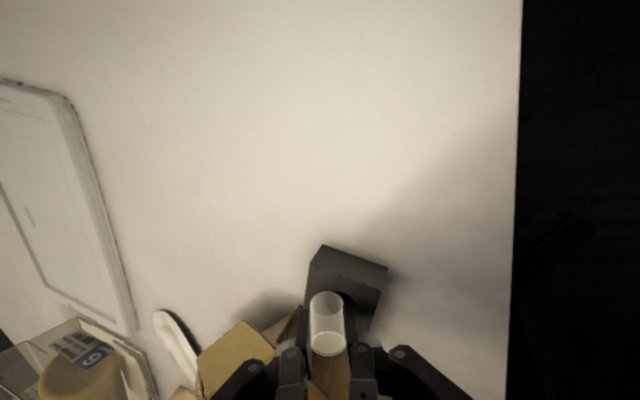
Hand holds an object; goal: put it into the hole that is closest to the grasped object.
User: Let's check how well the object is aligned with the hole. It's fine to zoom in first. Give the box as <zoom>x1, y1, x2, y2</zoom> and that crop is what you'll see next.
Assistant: <zoom>270, 260, 390, 380</zoom>
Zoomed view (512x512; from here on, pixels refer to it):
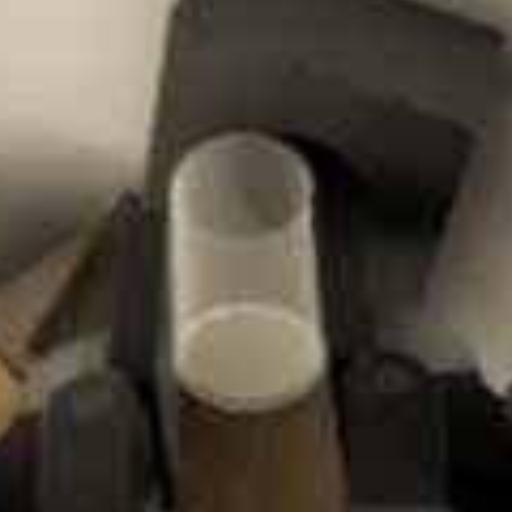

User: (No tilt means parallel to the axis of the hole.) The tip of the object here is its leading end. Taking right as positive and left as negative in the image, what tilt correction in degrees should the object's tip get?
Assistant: 21°

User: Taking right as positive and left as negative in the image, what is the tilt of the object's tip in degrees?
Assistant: -21°

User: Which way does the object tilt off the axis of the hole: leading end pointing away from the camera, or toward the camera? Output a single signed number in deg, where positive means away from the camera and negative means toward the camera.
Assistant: 8
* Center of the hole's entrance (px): (300, 191)
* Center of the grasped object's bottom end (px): (242, 189)
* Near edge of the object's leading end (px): (262, 135)
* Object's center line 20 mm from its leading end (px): (246, 286)
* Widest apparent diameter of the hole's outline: 149 px
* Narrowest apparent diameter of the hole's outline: 101 px
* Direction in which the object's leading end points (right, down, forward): [-0.01, -0.41, 0.91]
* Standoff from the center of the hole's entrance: 4.8 mm
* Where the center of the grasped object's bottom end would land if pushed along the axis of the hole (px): (251, 169)
